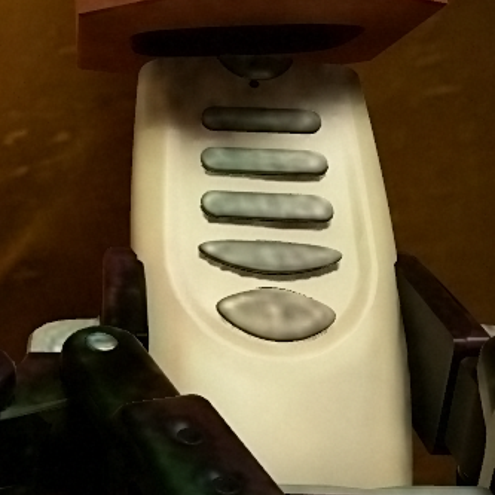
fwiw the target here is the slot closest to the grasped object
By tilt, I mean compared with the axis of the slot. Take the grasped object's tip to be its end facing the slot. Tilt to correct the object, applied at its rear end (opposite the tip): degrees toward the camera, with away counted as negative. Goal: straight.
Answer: -29.1°

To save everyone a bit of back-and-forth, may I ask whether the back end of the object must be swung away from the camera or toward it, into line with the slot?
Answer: Away

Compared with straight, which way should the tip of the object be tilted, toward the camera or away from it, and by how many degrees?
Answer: Toward the camera, 29.1°
